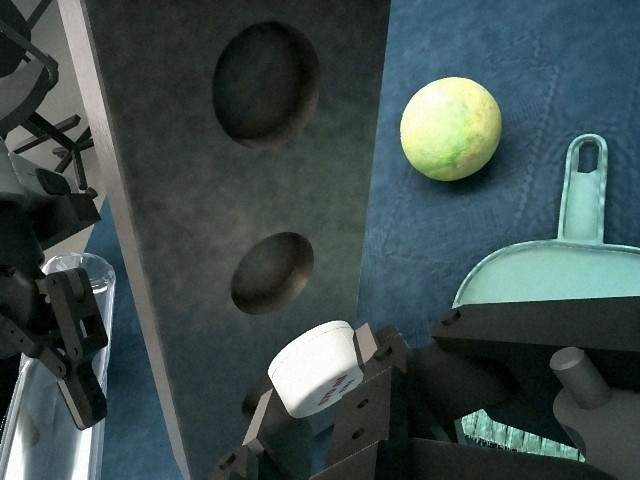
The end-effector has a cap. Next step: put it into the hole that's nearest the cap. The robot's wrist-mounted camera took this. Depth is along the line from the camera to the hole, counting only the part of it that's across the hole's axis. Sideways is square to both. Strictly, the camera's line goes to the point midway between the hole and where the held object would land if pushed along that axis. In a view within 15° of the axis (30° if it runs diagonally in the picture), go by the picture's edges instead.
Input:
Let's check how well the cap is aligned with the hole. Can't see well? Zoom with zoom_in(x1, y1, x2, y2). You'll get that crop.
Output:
zoom_in(120, 210, 390, 480)
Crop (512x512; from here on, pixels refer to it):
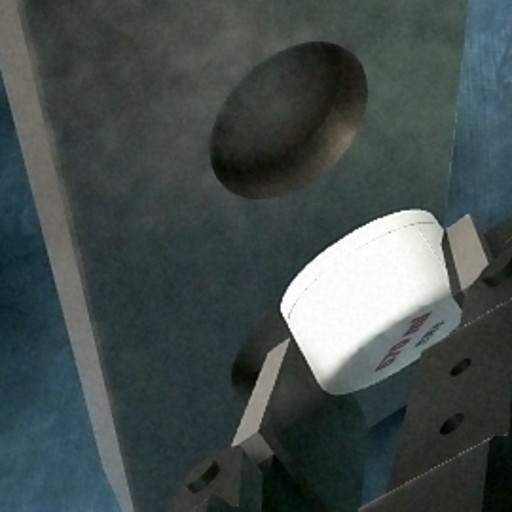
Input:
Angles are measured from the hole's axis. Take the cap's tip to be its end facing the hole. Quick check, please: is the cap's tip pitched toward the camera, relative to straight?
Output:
Yes
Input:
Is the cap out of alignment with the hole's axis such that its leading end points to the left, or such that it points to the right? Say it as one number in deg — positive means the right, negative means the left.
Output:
10
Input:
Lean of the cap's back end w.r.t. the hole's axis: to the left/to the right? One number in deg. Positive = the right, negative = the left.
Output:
-10
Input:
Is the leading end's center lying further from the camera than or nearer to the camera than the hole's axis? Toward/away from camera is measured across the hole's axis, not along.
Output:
Further
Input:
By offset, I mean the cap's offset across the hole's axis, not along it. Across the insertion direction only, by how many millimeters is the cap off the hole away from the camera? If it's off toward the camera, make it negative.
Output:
+8.7 mm
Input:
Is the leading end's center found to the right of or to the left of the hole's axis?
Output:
Left
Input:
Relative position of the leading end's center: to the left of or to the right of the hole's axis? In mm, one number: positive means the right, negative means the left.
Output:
-9.1
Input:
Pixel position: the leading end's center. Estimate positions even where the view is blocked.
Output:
(358, 263)
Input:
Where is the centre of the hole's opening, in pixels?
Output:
(293, 123)
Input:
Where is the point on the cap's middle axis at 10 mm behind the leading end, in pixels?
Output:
(386, 309)
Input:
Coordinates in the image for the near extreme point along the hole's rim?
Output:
(247, 71)
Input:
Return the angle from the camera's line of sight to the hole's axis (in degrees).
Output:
47°
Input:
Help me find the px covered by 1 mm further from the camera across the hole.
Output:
3.4
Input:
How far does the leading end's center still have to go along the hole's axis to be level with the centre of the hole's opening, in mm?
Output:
29.1 mm
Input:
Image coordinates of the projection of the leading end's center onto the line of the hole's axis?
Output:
(376, 207)
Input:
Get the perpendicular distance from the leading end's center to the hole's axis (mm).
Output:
12.6 mm
